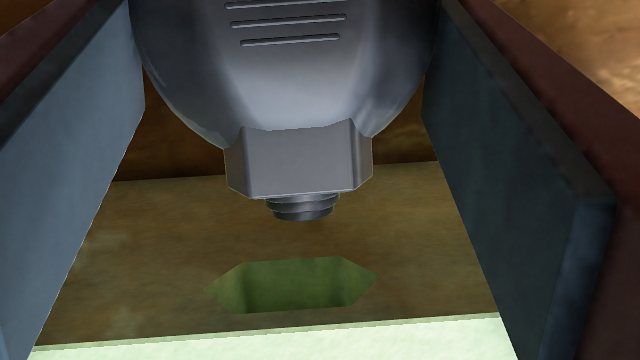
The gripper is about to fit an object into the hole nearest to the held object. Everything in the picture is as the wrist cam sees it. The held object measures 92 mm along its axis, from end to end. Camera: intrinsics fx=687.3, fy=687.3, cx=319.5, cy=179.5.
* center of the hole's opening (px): [291, 282]
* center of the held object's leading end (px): [302, 212]
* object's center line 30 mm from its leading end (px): [287, 15]
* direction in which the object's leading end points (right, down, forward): [0.07, 0.96, 0.26]
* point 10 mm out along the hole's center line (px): [287, 219]
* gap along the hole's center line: 9.2 mm
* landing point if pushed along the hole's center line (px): [306, 268]

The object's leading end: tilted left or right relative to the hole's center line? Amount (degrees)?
right, 1°

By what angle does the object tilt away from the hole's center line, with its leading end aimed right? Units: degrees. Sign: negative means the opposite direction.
1

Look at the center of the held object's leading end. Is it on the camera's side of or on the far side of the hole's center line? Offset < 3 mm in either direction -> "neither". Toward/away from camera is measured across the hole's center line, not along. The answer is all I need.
far side

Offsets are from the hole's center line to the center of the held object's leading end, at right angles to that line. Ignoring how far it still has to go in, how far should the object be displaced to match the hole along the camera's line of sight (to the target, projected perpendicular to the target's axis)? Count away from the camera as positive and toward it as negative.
-5.5 mm

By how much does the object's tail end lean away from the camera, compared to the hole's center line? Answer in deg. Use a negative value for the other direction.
-1
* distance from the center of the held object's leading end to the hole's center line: 6.1 mm
